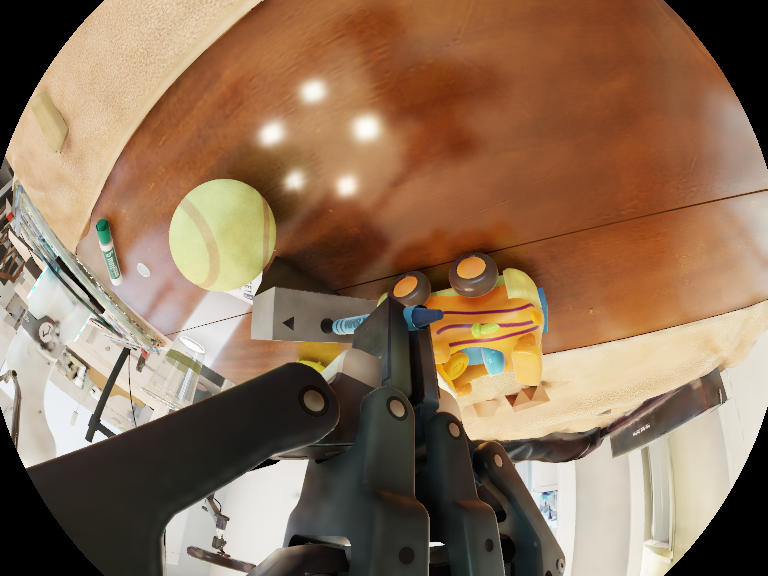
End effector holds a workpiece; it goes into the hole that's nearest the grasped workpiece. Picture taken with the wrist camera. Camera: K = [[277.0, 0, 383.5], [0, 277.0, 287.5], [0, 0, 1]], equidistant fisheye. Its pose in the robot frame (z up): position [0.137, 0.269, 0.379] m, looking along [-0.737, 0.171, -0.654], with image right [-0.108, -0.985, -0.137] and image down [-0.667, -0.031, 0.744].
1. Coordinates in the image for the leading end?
(338, 327)
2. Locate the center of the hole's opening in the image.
(327, 325)
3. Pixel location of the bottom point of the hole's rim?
(328, 333)
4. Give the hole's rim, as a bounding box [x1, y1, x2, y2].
[320, 317, 334, 333]
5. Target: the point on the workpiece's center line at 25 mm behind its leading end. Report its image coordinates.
(357, 325)
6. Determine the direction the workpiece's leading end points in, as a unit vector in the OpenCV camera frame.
[-0.50, 0.17, 0.85]
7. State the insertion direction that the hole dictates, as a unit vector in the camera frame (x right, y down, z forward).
[-0.65, 0.15, 0.74]
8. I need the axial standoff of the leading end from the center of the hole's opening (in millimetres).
3.5
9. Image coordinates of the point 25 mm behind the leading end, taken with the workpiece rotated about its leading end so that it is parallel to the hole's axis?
(365, 325)
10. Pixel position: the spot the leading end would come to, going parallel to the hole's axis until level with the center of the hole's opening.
(334, 327)
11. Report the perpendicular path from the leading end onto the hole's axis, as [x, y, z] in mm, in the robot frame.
[3.3, 3.0, 1.5]
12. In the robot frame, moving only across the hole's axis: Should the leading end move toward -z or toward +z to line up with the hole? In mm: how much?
1.5 mm +z
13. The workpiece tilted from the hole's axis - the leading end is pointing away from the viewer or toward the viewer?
away
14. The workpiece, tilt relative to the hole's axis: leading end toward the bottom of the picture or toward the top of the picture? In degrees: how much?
1° down
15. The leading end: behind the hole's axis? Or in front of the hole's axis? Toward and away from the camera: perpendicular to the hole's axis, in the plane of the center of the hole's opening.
behind
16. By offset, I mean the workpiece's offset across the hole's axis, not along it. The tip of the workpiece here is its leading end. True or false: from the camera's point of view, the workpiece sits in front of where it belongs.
False
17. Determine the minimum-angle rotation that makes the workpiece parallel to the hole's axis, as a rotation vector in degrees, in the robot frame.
[6, 1, -9]
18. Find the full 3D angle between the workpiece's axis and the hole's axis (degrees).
11
